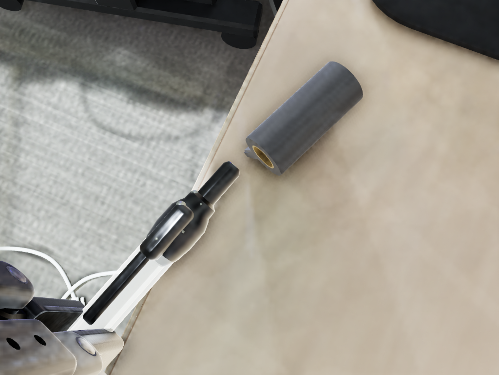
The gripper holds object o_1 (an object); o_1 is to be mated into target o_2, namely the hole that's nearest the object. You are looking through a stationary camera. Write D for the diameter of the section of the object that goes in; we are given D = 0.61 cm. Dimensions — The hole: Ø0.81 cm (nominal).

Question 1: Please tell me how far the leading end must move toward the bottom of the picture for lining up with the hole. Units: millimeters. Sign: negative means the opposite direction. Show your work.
Leading end at (234, 165), hole at (262, 157)
Gap along the axis ≈ 8.4 mm
Pushed straight in, it lands at (255, 146)
Its miss has a component of 12.9 px toward the top of the picture
Scale that way ≈ 3.34 px/mm
Offset = 12.9 / 3.34 = 3.9 mm
=> 3.9
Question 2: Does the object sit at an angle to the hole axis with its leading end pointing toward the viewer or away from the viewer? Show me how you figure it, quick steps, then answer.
If it were straight, the object would be seen about 81° from end-on
It's seen about 86° from end-on
Its rear end leans 86 - 81 = 5° away from the viewer, so its leading end points toward the viewer
=> toward
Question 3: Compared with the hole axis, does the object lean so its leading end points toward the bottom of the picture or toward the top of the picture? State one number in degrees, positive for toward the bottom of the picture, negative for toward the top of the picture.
-6
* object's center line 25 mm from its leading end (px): (178, 229)
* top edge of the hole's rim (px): (253, 147)
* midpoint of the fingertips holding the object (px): (78, 347)
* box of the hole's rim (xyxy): [253, 146, 272, 167]
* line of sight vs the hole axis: 78°
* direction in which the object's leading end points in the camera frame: [0.66, -0.75, 0.05]
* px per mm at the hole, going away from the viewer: 0.7
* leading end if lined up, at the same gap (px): (242, 175)
